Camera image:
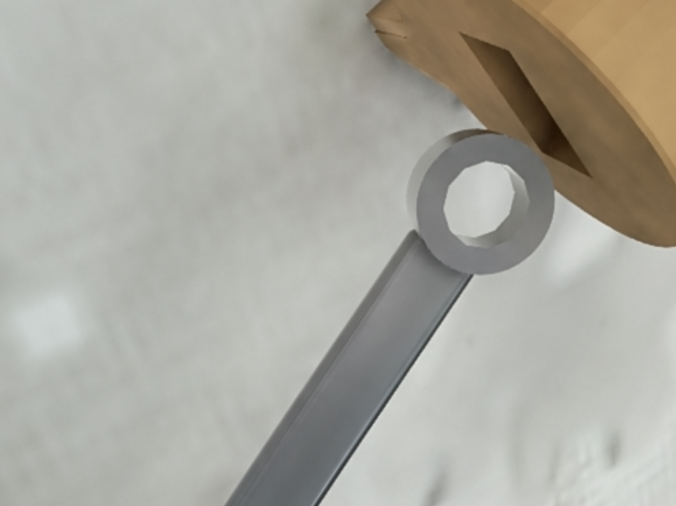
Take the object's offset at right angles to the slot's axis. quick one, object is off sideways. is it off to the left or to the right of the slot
to the right
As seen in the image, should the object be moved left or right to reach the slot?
Left
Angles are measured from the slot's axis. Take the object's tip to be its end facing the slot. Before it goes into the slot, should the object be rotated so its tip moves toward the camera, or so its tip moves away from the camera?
It should be rotated so its tip moves away from the camera.
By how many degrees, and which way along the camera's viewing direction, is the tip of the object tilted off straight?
9° toward the camera
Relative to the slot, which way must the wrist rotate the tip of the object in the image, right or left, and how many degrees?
Right, 11 degrees
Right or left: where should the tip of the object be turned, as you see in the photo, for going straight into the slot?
right
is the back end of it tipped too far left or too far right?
right
